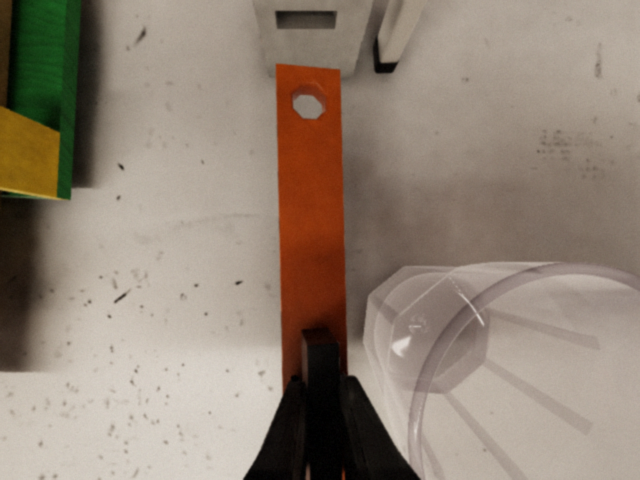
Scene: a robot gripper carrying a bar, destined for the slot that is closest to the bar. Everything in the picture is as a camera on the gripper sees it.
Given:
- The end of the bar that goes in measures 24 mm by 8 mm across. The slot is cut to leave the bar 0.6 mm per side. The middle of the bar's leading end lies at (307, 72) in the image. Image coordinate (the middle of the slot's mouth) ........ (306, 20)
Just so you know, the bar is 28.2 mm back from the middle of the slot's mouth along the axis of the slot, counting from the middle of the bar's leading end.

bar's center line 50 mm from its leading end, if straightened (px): (312, 203)
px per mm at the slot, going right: 2.4
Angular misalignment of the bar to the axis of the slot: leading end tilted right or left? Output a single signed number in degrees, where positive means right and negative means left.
1
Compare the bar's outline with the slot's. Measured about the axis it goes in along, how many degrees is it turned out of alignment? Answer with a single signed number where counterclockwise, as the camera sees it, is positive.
-7 degrees
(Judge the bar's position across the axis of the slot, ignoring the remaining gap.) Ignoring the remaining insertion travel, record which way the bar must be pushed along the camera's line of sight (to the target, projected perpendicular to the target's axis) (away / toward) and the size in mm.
Away, 10 mm
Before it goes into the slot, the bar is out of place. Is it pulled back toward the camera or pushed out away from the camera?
Pulled back
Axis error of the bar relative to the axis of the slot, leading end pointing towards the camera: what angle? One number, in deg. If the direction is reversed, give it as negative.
0
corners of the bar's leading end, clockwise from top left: (275, 62), (340, 68), (335, 81), (275, 76)
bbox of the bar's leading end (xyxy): [275, 62, 340, 81]
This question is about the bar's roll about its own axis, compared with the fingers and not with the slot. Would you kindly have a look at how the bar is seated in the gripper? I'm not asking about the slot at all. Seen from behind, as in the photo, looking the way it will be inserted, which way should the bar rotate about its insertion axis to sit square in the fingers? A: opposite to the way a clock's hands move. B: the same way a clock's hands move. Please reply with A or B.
A
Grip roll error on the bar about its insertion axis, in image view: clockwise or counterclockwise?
clockwise
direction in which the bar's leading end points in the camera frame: [-0.02, -1.00, 0.01]
